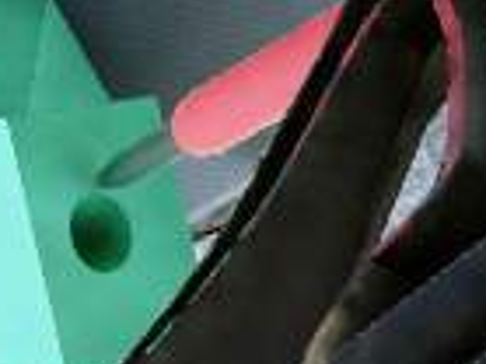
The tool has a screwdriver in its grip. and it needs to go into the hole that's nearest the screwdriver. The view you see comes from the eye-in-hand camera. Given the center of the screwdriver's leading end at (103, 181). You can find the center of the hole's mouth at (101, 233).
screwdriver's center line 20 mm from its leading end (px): (215, 116)
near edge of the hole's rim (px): (72, 244)
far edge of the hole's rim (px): (128, 221)
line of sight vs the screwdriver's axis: 37°
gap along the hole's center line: 1.1 mm
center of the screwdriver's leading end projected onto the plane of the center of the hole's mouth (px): (96, 184)
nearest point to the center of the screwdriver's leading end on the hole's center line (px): (108, 230)

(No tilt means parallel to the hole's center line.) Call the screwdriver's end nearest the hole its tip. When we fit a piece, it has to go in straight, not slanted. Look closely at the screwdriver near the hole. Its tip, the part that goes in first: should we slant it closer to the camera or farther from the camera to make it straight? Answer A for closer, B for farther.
A

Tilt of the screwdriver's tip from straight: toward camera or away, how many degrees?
Away, 9°

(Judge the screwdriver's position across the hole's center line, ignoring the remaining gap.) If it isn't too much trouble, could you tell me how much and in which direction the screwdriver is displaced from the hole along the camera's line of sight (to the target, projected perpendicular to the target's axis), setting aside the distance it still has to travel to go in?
1.5 mm away from the camera

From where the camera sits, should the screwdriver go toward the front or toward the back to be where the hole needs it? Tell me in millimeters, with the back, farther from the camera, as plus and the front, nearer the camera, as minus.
-1.5 mm

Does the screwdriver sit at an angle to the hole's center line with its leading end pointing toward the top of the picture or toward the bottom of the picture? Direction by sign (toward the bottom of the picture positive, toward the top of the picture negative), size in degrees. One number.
5

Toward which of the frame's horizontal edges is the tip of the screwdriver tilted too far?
Toward the bottom edge
